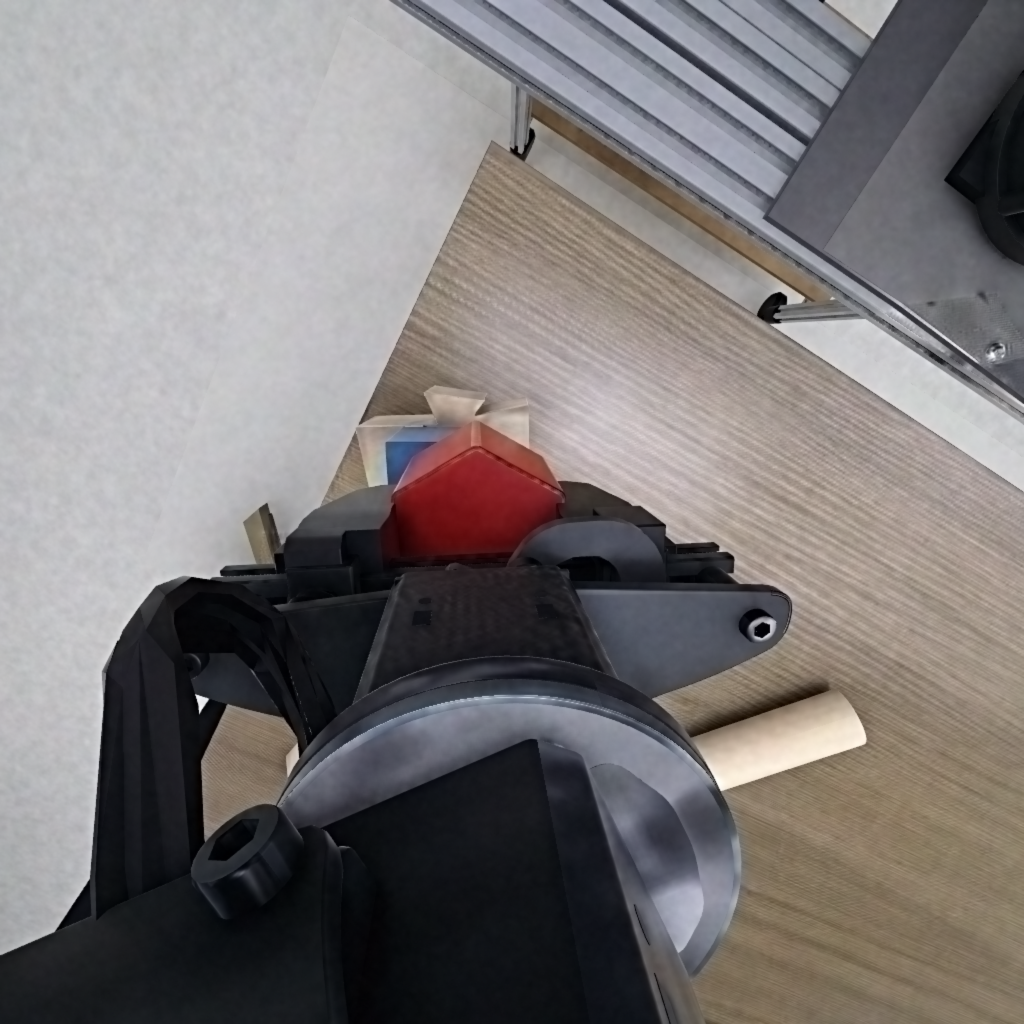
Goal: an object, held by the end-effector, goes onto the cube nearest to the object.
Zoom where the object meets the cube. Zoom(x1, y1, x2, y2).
zoom(250, 310, 570, 630)
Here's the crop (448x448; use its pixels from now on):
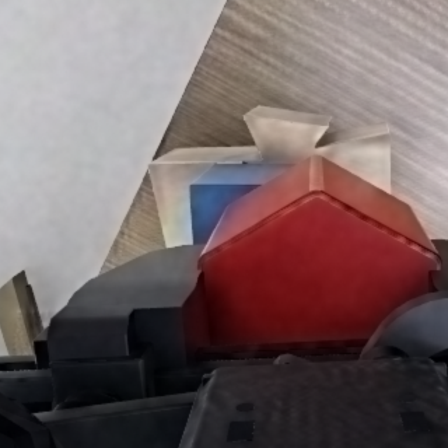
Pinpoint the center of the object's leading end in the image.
(318, 257)
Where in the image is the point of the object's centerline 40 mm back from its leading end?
(319, 323)
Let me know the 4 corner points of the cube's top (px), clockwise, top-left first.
(187, 183), (328, 183), (330, 318), (196, 318)
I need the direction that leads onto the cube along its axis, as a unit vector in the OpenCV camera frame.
[-0.01, -0.31, 0.95]
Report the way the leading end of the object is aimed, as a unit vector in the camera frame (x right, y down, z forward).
[-0.07, -0.30, 0.95]
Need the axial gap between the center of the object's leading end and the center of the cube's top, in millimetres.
4 mm
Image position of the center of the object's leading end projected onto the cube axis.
(258, 258)
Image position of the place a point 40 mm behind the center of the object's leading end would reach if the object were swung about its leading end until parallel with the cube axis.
(305, 325)
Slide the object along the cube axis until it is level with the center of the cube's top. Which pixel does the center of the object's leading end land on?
(319, 253)
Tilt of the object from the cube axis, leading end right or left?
left
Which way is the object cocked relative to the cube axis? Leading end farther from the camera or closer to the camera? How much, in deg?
farther, 1.4°
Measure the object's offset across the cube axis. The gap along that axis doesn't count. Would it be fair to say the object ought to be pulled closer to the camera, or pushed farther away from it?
pushed
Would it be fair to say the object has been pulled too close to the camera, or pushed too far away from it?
pulled
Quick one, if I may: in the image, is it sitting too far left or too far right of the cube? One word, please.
right
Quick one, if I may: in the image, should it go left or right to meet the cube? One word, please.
left
